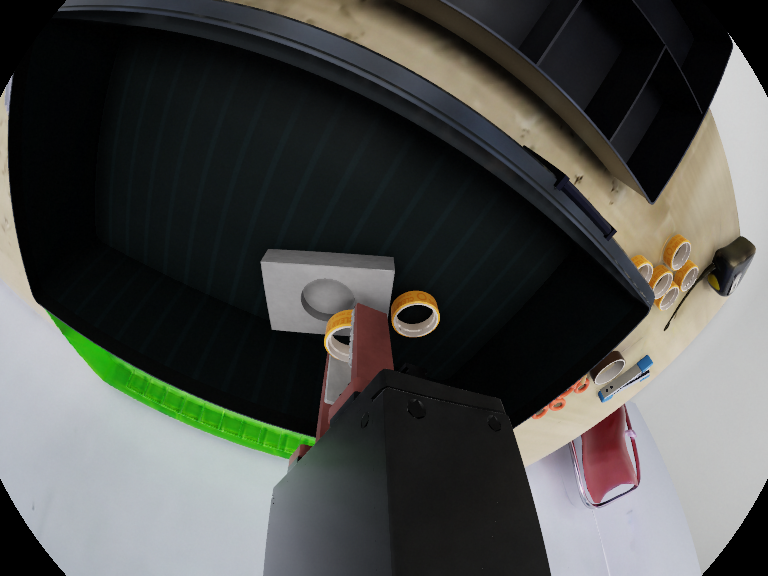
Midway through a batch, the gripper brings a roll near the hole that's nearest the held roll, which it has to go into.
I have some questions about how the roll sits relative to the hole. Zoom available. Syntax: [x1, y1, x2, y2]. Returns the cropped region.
[250, 220, 430, 400]
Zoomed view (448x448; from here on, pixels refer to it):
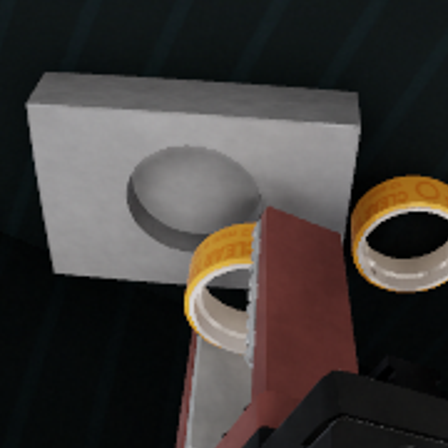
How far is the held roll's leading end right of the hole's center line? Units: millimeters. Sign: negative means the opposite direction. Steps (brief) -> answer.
Leading end at (258, 273), hole at (193, 202)
Gap along the axis ≈ 16.0 mm
Pushed straight in, it lands at (261, 231)
Its miss has a component of 71.4 px right
Scale that way ≈ 3.78 px/mm
Offset = 71.4 / 3.78 = 18.9 mm
So: 18.9
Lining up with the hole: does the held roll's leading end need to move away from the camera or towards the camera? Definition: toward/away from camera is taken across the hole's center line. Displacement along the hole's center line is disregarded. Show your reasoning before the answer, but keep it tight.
Leading end at (258, 273), hole at (193, 202)
Gap along the axis ≈ 16.0 mm
Pushed straight in, it lands at (261, 231)
Its miss has a component of 19.9 px away from the camera
Scale that way ≈ 2.9 px/mm
Offset = 19.9 / 2.9 = 6.9 mm
So: towards
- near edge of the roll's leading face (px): (267, 221)
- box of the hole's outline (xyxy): [126, 145, 261, 253]
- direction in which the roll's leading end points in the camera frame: [-0.03, -0.58, 0.81]
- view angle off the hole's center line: 39 deg
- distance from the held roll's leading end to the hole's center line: 20.1 mm
